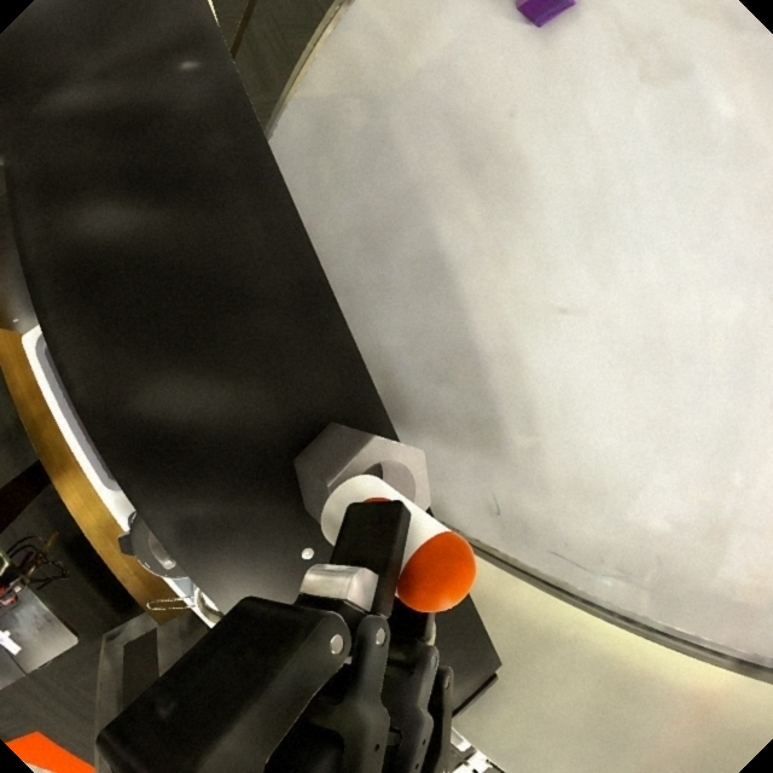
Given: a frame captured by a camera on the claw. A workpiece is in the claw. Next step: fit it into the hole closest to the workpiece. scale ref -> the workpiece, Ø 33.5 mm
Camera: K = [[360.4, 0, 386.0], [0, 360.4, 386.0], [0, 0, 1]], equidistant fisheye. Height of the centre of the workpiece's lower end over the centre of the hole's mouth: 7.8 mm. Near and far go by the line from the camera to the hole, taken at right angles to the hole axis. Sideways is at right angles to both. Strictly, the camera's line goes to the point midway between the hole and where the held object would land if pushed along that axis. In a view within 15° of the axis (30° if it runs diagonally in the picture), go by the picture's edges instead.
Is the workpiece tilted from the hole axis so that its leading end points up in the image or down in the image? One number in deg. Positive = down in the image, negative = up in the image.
-3
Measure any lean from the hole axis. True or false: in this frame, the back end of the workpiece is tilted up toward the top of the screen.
False
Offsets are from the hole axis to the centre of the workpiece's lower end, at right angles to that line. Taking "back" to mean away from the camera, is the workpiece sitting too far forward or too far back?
too far forward
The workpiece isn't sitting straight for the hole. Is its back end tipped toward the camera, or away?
Away
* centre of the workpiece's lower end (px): (355, 511)
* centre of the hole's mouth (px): (385, 497)
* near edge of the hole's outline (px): (358, 479)
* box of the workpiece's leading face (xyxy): [320, 474, 388, 545]
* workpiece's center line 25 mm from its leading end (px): (394, 541)
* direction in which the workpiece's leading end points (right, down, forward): [-0.61, -0.20, 0.77]
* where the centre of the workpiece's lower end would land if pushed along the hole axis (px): (347, 505)
